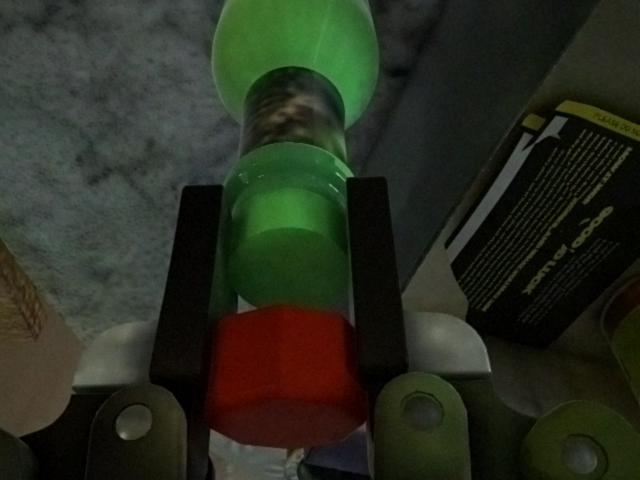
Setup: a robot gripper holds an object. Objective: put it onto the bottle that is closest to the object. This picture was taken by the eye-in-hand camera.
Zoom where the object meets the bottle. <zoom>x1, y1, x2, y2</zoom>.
<zoom>120, 170, 430, 480</zoom>
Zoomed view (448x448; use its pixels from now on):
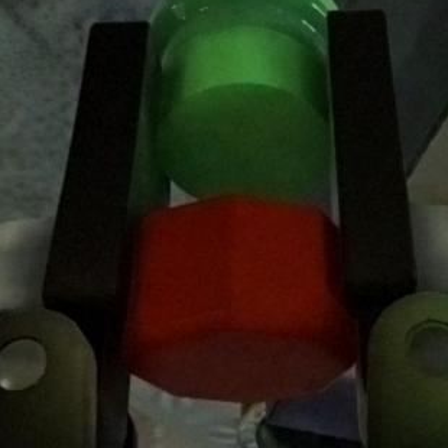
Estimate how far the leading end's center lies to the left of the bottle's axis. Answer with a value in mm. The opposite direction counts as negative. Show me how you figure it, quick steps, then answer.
Leading end at (241, 249), bottle at (245, 151)
Gap along the axis ≈ 15.5 mm
Pushed straight on, it lands at (244, 152)
Its miss has a component of 0.5 px to the left
Scale that way ≈ 8.12 px/mm
Offset = 0.5 / 8.12 = 0.1 mm
Final answer: 0.1
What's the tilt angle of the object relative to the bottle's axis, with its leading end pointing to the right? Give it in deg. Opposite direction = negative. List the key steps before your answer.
Leading end at (241, 249)
10 mm back along its center line: (240, 337)
If it were straight, that would be at (238, 326)
The difference has a component of 2.1 px to the right
At about 9.83 px/mm, that's 2.1 / 9.83 = 0.2 mm
Its tail end leans asin(0.2 / 10) = 1° that way, so its leading end points to the left
Final answer: -1
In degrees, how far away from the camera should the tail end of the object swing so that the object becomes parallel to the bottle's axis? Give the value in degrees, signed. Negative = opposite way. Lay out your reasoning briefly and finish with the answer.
If it were straight, the object would be seen about 50° from end-on
It's seen about 63° from end-on
Its tail end leans 63 - 50 = 13° further from the camera, so its leading end points nearer to the camera
Final answer: -13
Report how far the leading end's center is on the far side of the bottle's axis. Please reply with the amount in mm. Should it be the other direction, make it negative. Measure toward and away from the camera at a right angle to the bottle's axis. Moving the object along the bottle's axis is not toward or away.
0.2
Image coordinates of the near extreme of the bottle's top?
(247, 81)
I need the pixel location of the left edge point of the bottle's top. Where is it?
(154, 148)
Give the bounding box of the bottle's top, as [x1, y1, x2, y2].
[155, 81, 333, 212]
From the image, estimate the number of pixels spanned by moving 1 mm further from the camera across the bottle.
5.9
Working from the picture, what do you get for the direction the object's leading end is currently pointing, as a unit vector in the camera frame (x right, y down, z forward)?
[-0.02, -0.80, 0.59]
